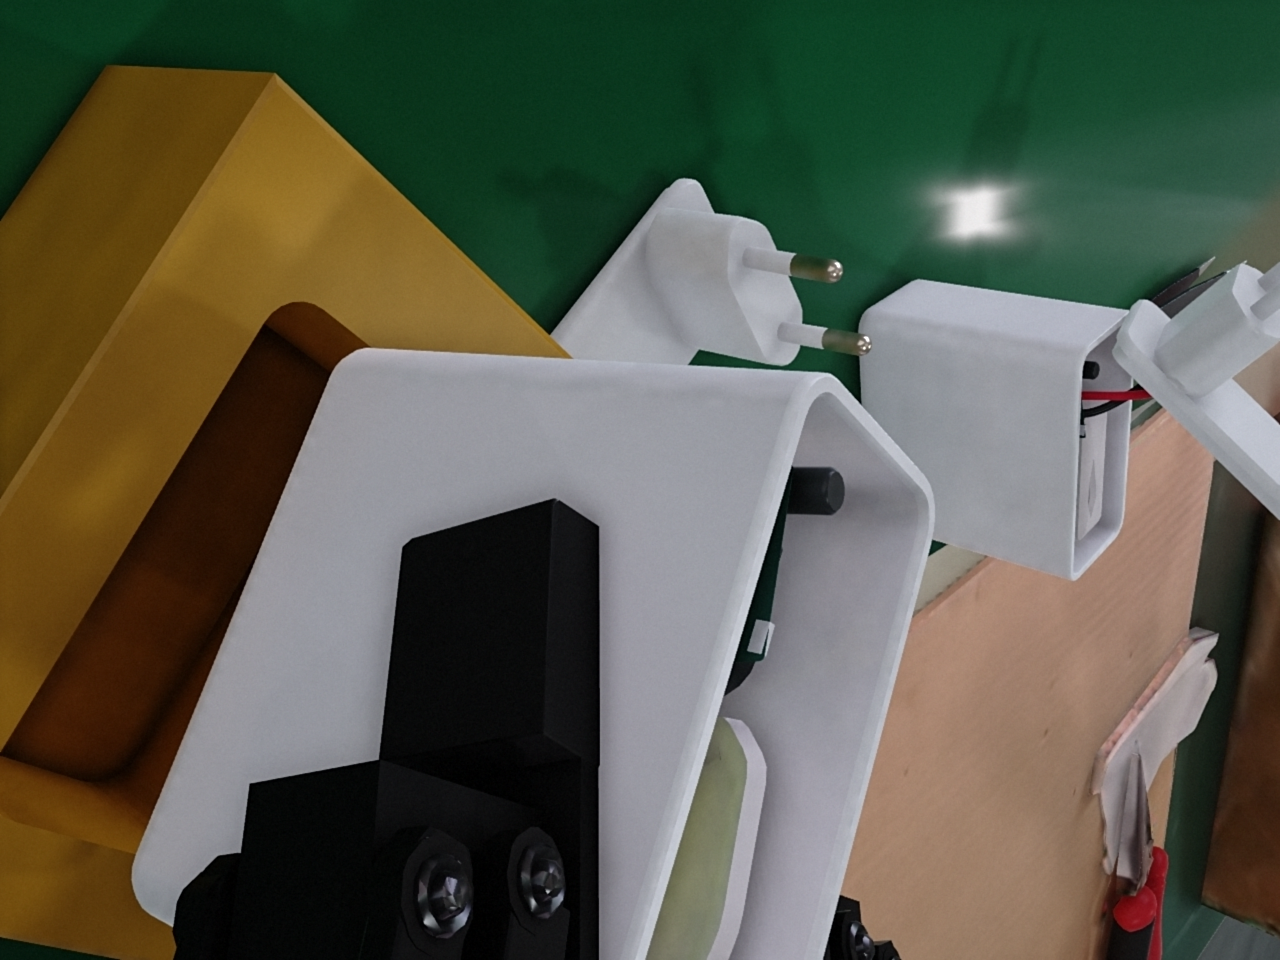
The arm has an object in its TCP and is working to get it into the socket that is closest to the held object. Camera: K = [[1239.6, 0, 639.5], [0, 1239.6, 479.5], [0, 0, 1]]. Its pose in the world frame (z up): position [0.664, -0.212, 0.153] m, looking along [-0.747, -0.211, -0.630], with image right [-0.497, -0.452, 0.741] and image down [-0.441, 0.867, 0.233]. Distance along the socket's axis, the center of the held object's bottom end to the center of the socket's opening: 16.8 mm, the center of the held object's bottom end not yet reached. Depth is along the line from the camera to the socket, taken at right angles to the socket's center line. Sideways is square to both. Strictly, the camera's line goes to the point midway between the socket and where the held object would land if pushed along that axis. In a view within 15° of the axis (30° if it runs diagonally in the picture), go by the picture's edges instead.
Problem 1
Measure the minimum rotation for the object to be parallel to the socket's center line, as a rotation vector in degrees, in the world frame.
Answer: [-9, 0, 0]
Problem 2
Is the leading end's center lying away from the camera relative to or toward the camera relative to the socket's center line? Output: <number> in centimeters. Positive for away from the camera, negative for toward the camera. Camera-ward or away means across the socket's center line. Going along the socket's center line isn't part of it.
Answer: 0.1
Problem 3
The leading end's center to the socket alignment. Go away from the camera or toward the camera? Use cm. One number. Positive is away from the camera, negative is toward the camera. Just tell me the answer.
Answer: -0.1
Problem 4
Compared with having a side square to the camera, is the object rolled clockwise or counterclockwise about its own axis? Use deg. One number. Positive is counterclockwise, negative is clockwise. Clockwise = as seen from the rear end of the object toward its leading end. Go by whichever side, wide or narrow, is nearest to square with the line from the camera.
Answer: -5
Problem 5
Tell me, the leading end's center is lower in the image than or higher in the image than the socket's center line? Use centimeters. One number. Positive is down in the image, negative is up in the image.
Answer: 0.1
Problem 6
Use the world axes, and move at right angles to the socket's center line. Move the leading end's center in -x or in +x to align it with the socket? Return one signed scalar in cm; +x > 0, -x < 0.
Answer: 0.1
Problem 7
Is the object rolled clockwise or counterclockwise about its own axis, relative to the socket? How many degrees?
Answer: 4° counterclockwise
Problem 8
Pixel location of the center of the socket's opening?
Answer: [252, 591]
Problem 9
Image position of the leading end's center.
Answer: [339, 643]
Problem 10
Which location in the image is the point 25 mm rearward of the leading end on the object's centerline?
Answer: [512, 690]
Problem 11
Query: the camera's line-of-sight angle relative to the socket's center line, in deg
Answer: 37
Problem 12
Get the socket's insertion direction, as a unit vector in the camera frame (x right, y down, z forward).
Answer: [-0.74, -0.23, 0.63]
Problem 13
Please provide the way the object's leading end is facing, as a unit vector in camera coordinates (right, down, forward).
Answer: [-0.80, -0.10, 0.59]
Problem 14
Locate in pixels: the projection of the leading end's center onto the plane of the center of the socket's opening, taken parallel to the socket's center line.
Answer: [254, 597]
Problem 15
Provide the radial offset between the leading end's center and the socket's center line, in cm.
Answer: 0.1
